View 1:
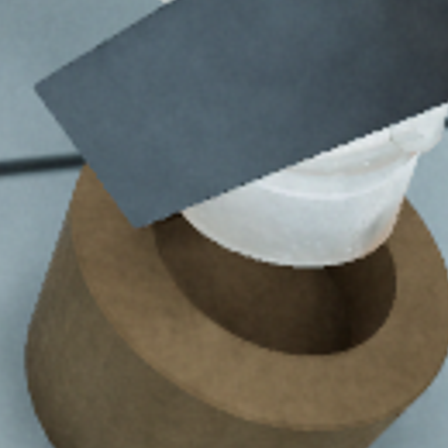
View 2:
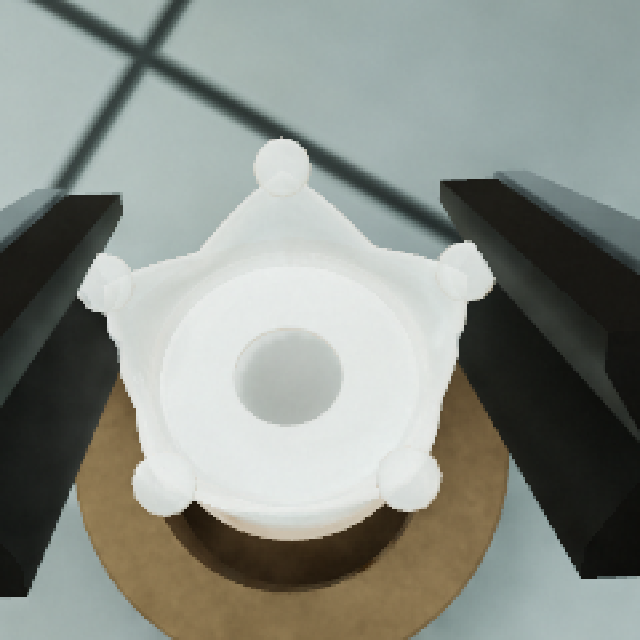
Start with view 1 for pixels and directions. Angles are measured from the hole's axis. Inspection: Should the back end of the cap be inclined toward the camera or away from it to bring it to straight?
The back end should be inclined 3.4° toward the camera.

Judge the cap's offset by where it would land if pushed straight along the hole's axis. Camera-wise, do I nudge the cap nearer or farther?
nearer

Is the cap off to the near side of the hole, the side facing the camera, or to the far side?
far

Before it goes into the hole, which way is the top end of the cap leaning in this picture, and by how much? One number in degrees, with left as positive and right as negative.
14.1°

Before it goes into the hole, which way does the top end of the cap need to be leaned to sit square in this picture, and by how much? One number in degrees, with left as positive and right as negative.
-14.1°

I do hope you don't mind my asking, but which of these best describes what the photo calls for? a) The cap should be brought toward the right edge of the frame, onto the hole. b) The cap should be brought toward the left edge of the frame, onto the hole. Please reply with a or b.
a
